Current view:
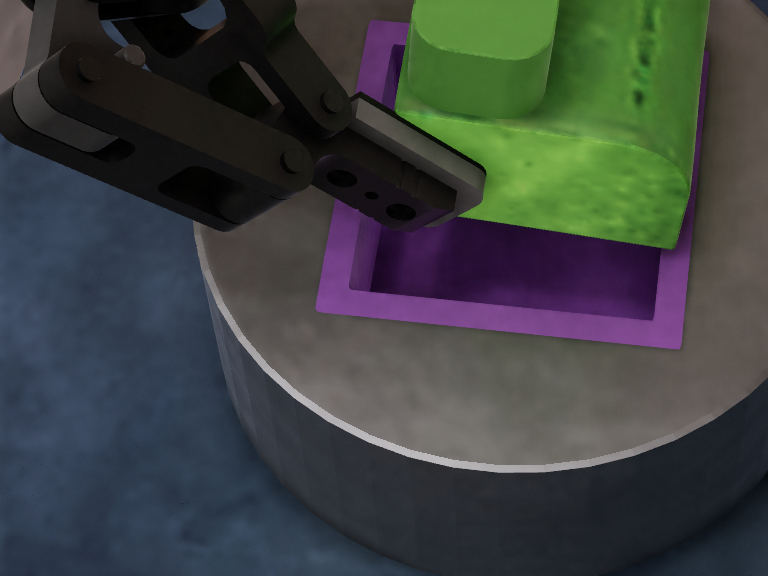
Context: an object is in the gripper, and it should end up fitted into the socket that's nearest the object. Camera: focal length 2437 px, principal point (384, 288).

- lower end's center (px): (548, 111)
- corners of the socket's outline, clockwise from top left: (391, 43), (680, 70), (653, 321), (347, 289)
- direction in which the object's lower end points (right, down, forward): [-0.04, 0.51, 0.86]
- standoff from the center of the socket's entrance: 0.0050 m
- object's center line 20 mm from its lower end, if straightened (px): (549, 59)
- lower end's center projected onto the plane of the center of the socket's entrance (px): (547, 124)
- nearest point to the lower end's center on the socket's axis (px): (517, 164)

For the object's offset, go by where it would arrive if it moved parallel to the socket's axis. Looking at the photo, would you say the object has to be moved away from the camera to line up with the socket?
No

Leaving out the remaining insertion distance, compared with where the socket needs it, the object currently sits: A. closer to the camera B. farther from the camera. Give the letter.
B

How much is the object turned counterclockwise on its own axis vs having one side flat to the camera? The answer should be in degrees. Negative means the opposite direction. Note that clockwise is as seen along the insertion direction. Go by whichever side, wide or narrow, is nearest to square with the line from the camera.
1.0

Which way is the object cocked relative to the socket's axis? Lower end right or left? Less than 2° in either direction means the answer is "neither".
left

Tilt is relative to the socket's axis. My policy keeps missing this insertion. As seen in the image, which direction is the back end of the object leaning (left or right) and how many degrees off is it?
Right, 4.8 degrees
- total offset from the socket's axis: 0.0160 m
